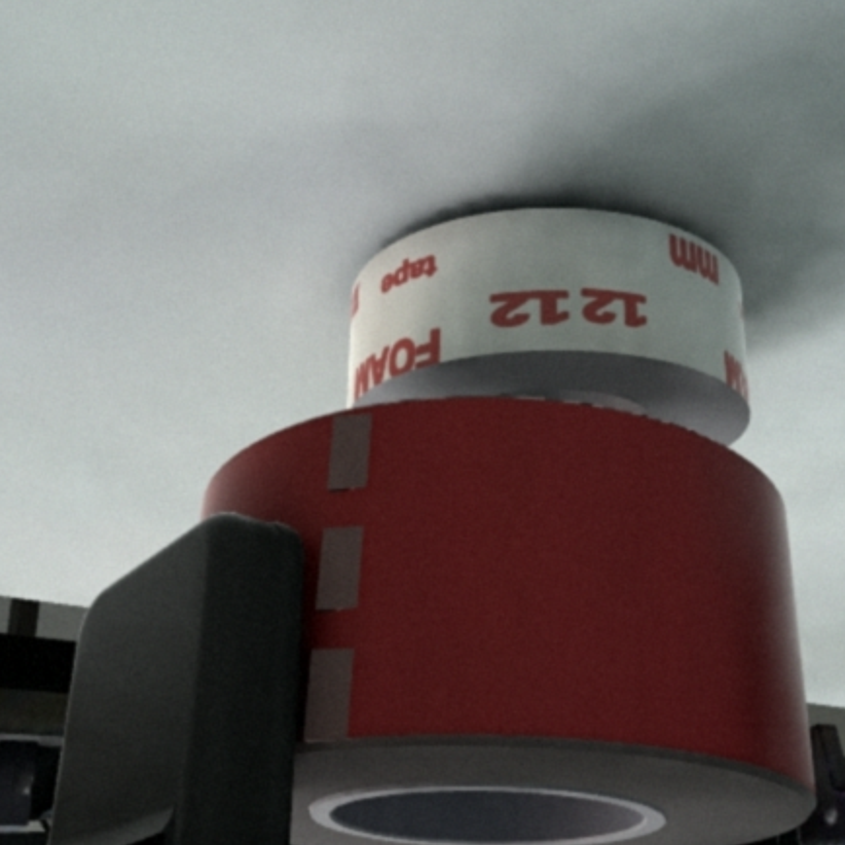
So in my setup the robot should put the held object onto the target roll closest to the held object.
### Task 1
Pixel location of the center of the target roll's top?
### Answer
(547, 429)

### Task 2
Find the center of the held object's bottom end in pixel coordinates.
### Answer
(492, 532)

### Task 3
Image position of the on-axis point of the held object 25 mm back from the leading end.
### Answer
(486, 812)

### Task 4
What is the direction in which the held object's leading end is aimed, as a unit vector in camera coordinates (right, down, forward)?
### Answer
[0.02, -0.89, 0.46]

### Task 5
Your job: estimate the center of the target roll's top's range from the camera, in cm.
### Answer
13.5 cm

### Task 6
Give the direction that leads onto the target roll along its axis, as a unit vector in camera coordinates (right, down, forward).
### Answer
[0.00, -0.94, 0.33]

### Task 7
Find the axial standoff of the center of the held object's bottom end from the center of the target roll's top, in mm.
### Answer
17.8 mm

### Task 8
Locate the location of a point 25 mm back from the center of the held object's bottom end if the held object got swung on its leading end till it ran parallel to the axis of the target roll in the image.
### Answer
(492, 817)

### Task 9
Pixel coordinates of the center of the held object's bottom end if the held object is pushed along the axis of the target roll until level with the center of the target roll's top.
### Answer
(492, 354)

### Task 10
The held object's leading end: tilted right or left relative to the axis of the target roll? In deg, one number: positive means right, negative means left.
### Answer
1

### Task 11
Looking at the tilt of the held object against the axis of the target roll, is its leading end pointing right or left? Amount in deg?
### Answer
right, 1 degree

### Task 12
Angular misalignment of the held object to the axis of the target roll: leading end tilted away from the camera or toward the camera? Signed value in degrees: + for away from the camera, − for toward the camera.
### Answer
8

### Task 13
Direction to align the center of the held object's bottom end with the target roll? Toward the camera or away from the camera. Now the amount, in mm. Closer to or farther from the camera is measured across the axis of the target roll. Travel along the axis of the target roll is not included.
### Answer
away, 21.9 mm

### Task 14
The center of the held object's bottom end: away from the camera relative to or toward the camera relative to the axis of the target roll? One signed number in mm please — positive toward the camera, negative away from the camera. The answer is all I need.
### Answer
21.9

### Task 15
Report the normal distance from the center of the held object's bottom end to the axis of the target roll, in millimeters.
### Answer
22.6 mm
